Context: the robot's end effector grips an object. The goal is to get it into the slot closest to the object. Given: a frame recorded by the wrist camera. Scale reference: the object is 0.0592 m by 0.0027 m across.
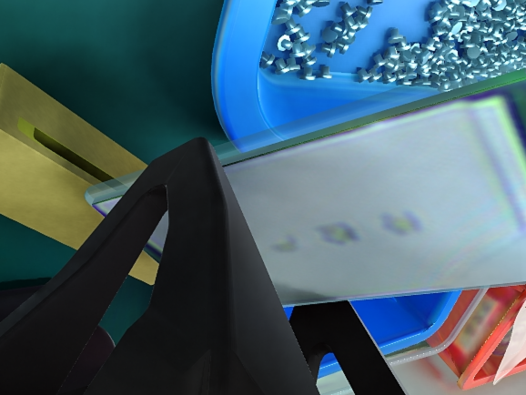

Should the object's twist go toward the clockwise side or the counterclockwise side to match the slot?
counterclockwise
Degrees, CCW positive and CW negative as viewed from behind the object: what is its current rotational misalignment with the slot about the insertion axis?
-14°
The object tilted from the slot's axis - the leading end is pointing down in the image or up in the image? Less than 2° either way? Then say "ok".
up
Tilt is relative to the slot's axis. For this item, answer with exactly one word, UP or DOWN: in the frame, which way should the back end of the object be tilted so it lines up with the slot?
UP
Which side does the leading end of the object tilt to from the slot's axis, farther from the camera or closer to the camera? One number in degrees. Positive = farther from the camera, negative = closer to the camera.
9
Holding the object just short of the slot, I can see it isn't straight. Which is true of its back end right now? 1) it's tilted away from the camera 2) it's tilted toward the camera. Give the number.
2
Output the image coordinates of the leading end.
[156, 258]
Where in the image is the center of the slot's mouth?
[120, 187]
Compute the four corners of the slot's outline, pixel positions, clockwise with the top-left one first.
[34, 127], [185, 224], [185, 233], [32, 138]
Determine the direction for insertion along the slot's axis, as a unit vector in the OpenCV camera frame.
[-0.83, 0.33, 0.45]
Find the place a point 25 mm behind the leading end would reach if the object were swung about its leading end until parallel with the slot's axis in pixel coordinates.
[230, 230]
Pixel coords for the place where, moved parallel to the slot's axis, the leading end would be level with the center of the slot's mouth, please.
[146, 262]
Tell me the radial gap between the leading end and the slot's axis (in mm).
22.5
